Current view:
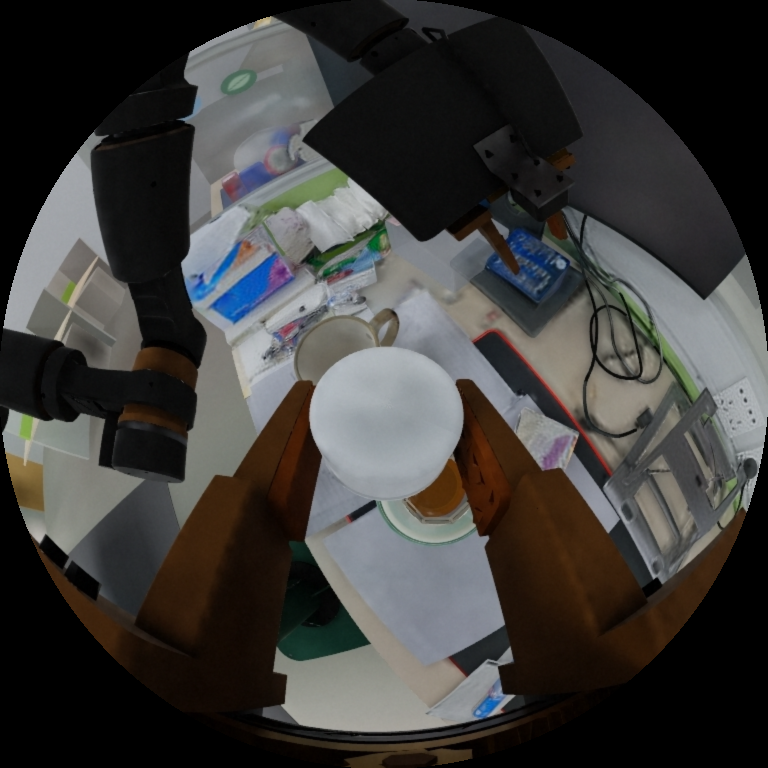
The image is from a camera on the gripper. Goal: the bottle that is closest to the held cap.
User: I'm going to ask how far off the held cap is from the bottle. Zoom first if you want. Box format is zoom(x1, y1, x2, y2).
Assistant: zoom(300, 330, 550, 580)
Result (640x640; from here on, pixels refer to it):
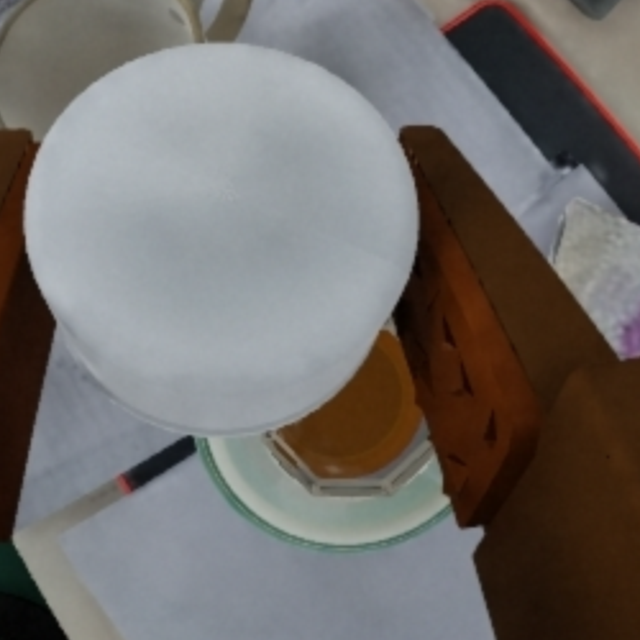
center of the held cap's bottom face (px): x=219, y=274
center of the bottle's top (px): x=356, y=405
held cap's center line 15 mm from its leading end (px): x=222, y=194
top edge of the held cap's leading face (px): x=218, y=135
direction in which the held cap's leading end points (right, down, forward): [-0.01, 0.56, 0.83]
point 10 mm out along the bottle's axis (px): x=359, y=407

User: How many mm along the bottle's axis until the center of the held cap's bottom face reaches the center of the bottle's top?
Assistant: Can't tell exactly when looking along the axis: roughly 21 to 32 mm. A look from the side would help.
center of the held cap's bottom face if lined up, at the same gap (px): x=365, y=411
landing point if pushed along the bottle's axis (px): x=252, y=308
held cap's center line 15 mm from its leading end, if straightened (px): x=184, y=236

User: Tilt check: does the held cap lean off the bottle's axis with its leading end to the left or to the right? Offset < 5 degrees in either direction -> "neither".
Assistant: left

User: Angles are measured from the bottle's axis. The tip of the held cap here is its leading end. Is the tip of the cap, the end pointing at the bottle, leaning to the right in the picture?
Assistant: No

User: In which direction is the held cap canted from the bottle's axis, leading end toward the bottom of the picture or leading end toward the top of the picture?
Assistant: down

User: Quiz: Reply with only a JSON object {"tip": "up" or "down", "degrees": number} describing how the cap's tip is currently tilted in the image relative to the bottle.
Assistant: {"tip": "down", "degrees": 12}

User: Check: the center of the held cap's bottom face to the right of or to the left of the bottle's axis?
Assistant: left

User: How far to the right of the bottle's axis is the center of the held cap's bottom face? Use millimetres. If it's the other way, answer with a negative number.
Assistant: -12.8

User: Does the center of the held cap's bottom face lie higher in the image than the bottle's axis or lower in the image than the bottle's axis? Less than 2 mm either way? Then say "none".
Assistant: higher

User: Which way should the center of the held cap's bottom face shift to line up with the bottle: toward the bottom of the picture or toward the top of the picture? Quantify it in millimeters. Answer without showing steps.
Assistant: down, 12.9 mm
